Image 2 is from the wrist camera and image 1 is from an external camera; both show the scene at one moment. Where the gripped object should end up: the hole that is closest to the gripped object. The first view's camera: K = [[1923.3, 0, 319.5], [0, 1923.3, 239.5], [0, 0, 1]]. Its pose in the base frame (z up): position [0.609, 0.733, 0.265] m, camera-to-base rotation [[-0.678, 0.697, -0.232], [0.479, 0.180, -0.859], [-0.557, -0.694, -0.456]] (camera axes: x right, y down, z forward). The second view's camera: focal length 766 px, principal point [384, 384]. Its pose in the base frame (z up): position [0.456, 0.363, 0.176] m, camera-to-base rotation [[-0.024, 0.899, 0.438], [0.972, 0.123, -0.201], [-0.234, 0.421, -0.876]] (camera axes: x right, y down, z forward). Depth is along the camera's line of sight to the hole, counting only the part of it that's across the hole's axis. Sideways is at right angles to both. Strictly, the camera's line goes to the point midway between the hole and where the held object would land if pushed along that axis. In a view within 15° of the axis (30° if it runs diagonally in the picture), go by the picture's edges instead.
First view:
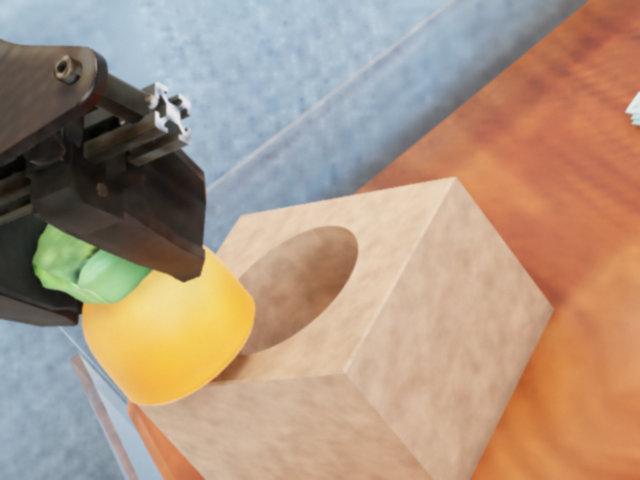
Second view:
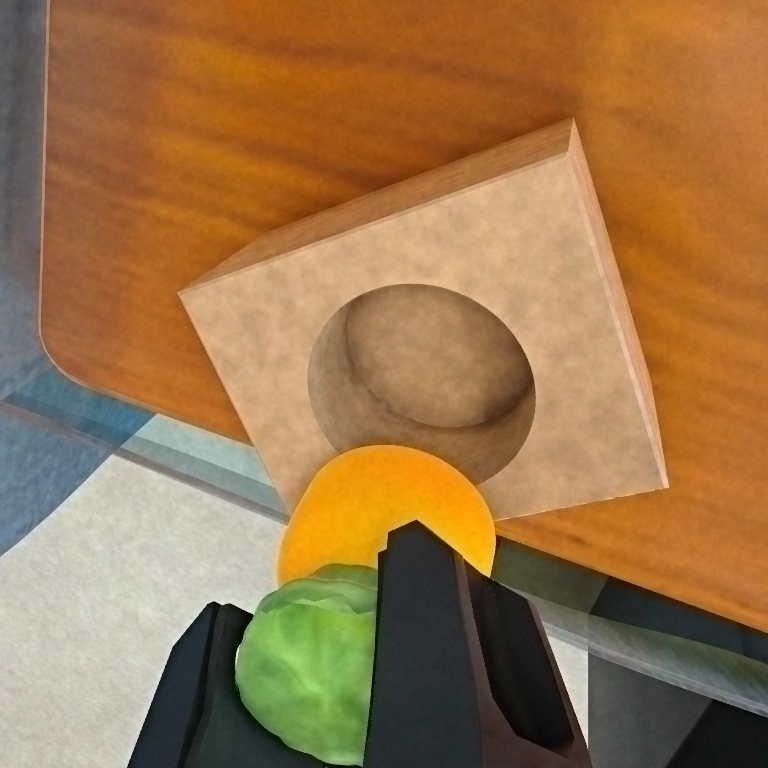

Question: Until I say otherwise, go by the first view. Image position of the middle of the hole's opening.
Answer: [284, 289]
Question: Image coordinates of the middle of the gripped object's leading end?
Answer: [192, 350]
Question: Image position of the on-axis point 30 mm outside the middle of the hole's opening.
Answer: [210, 199]
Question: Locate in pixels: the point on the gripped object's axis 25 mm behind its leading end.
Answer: [130, 275]
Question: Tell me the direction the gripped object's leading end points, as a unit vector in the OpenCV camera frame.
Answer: [0.54, 0.71, 0.45]
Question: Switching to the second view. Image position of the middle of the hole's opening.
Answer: [417, 395]
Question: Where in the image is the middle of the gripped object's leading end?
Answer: [398, 527]
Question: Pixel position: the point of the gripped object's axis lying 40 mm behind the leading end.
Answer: [338, 685]
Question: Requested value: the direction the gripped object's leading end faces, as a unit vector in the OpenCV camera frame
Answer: [0.23, -0.40, 0.89]
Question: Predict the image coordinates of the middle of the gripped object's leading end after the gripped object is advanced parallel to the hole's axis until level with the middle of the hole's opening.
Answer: [404, 512]
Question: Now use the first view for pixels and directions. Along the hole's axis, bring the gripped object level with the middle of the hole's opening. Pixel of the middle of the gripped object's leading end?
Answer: [205, 365]
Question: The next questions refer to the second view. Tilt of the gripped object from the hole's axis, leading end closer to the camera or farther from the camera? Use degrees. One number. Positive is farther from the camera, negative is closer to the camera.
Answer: +1
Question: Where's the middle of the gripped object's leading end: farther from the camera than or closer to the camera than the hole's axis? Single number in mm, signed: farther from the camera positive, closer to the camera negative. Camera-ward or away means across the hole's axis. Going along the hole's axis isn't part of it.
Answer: +25.1
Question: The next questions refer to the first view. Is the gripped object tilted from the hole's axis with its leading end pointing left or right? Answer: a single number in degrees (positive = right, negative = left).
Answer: -1
